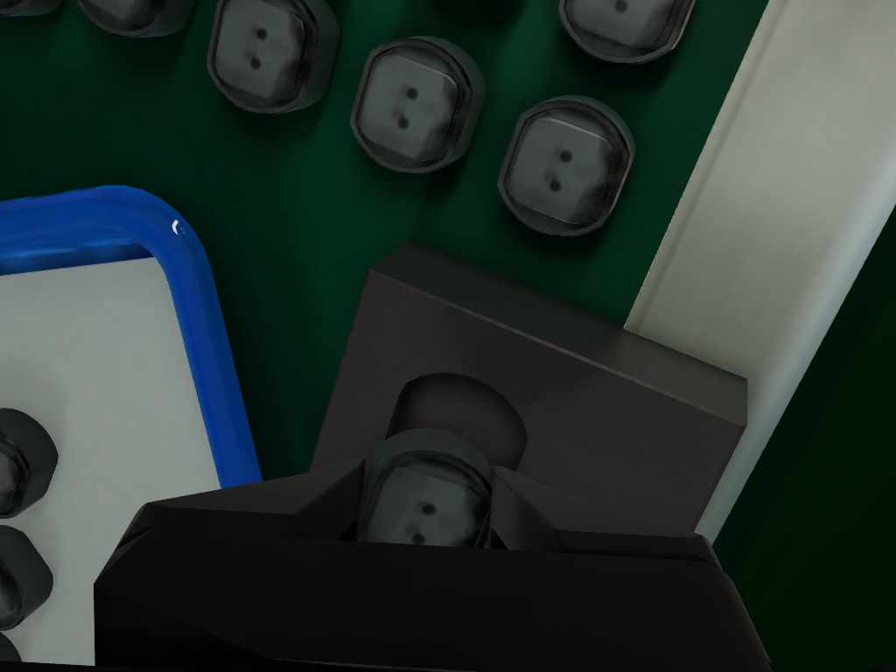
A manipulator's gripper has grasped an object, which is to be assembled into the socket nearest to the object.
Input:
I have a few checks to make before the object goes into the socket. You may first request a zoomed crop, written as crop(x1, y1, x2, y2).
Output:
crop(290, 300, 620, 630)
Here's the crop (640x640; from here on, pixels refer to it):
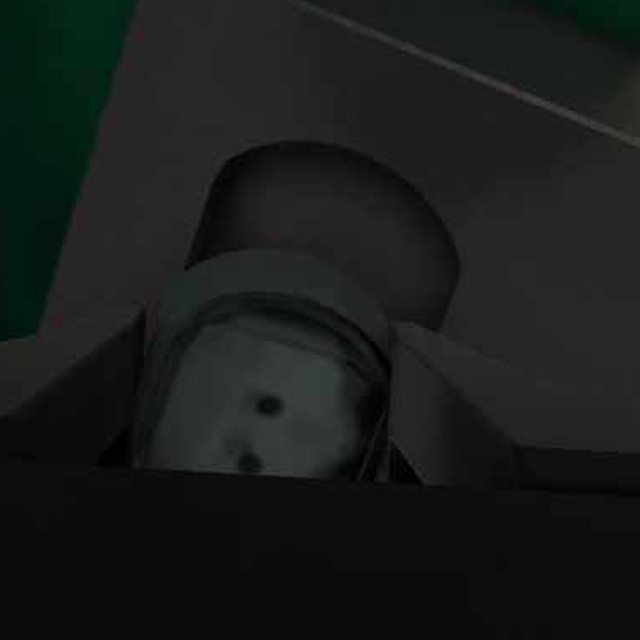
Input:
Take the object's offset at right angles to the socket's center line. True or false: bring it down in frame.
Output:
False
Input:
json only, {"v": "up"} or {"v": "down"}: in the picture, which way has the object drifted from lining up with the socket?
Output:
{"v": "down"}
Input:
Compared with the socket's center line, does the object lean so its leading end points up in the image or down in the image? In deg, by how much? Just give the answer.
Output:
Down, 4°
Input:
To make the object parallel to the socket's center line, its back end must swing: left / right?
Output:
Left
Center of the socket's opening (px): [316, 280]
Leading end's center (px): [264, 374]
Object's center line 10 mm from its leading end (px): [261, 418]
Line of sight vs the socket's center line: 29°
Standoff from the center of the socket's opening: 18.8 mm
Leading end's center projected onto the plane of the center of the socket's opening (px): [314, 297]
